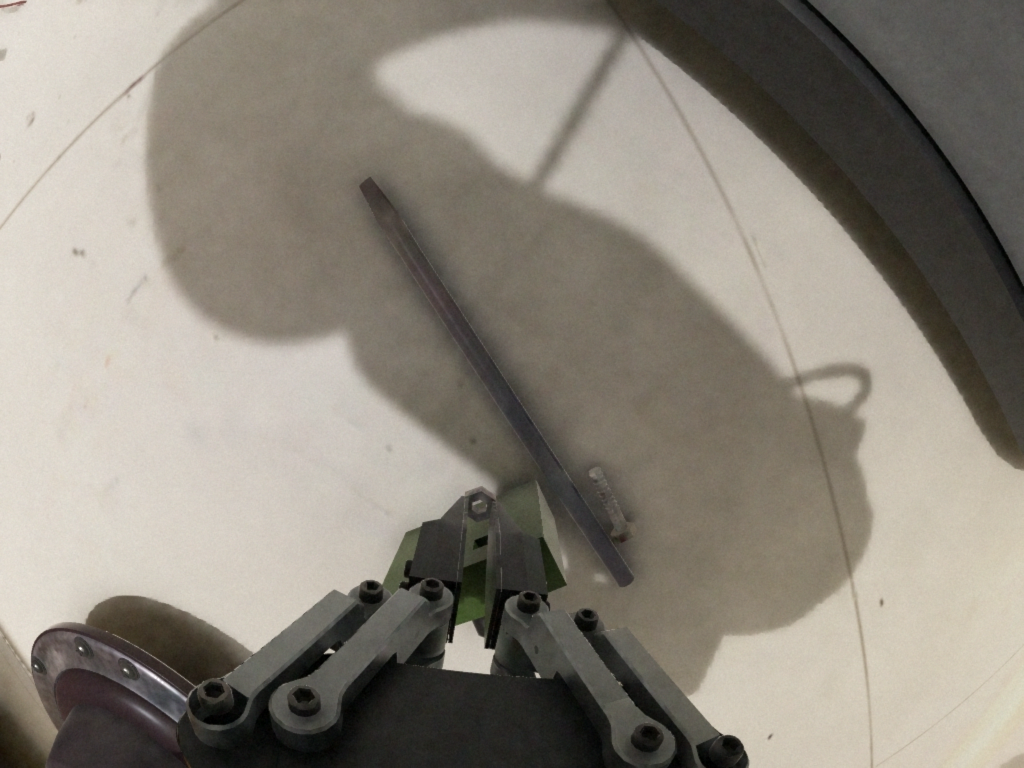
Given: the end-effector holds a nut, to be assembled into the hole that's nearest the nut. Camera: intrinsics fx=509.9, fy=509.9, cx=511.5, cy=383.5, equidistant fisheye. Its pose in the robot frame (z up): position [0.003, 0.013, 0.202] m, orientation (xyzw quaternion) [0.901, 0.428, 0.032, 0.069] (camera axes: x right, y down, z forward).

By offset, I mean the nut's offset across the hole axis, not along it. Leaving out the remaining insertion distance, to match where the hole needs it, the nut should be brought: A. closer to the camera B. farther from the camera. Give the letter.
A
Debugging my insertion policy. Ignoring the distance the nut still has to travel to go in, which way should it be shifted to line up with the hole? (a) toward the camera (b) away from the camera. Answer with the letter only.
a
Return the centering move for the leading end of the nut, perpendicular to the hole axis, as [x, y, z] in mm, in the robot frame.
[0.1, 0.3, 2.5]
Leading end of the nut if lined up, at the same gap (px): (485, 519)
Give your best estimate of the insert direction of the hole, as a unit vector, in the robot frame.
[0.97, -0.26, 0.00]
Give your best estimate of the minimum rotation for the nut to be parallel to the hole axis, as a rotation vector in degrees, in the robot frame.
[-2, -6, 2]
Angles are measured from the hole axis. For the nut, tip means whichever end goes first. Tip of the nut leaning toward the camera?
No
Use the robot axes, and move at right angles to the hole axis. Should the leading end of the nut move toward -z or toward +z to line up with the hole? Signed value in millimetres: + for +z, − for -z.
2.5
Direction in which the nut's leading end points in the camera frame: [0.37, 0.89, 0.25]
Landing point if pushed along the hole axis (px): (494, 533)
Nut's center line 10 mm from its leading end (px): (474, 493)
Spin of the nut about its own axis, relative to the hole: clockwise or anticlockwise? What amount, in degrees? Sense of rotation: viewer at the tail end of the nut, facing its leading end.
1° clockwise
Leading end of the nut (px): (485, 516)
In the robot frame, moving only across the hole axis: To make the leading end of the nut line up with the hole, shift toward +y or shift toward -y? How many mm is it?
0.3 mm +y
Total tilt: 7°
